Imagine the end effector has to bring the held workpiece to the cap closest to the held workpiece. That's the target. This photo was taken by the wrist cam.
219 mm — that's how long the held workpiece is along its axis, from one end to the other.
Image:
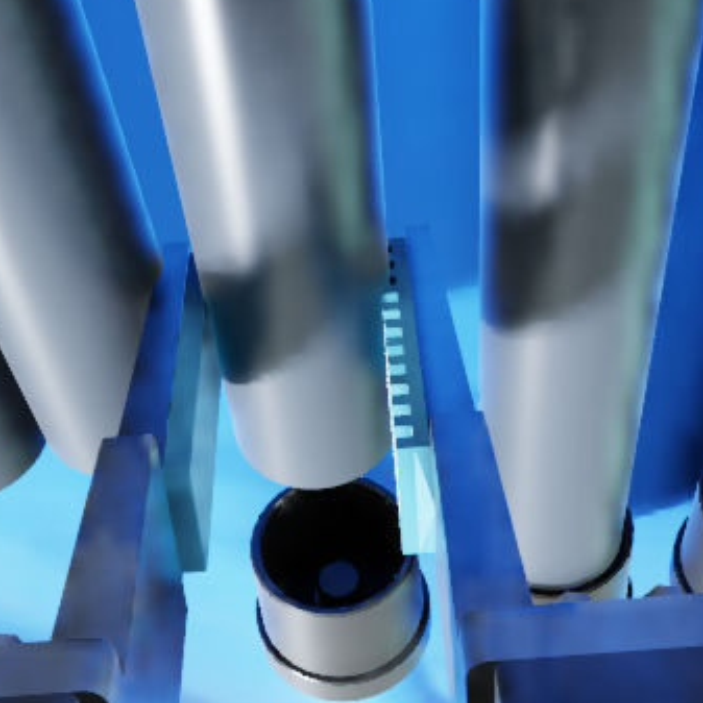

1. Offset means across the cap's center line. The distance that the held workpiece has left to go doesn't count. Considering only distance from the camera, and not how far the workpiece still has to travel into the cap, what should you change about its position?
Move it farther from the camera
